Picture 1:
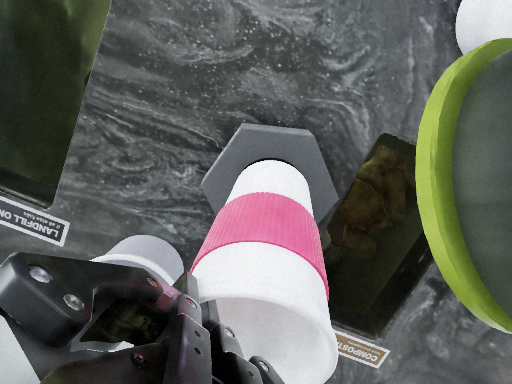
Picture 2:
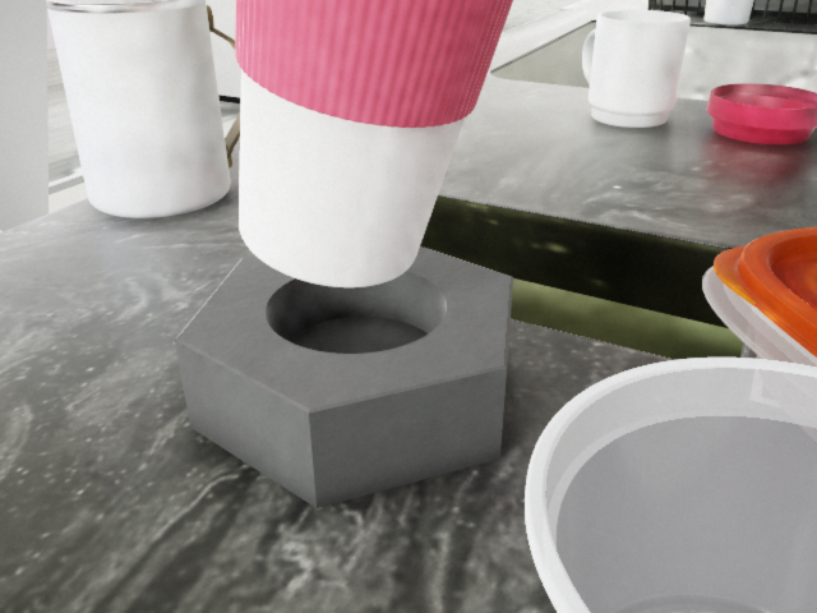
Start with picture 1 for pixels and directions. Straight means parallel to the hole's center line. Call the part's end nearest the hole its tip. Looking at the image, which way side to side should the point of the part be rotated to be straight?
Left
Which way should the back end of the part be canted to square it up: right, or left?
It should be canted right.
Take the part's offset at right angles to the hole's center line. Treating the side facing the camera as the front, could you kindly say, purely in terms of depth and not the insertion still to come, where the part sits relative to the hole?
In front of it
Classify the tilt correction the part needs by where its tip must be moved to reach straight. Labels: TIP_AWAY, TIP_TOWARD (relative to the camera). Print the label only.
TIP_AWAY
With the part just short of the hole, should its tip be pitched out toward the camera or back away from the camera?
Back away from the camera
